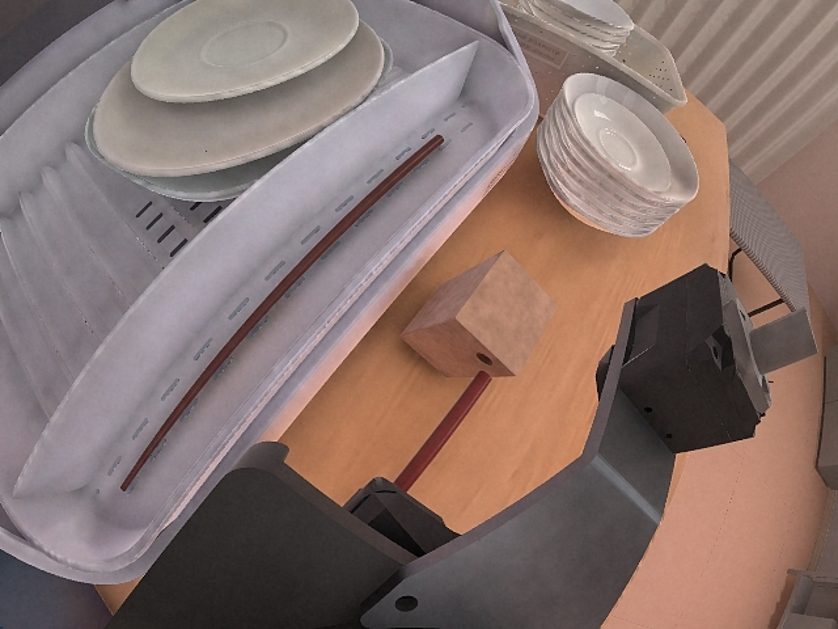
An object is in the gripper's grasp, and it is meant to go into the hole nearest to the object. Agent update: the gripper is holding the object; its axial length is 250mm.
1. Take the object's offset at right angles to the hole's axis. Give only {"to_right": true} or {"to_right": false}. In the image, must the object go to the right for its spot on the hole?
{"to_right": false}
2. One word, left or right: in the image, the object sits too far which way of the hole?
right
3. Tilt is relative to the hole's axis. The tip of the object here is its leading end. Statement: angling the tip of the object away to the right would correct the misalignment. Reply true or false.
false
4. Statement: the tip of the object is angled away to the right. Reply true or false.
true
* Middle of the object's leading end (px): (485, 375)
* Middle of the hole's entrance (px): (484, 359)
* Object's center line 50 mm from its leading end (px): (409, 476)
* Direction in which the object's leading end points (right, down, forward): [0.61, -0.72, 0.34]
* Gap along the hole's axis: 4.8 mm
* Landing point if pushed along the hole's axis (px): (491, 366)
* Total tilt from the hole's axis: 2°
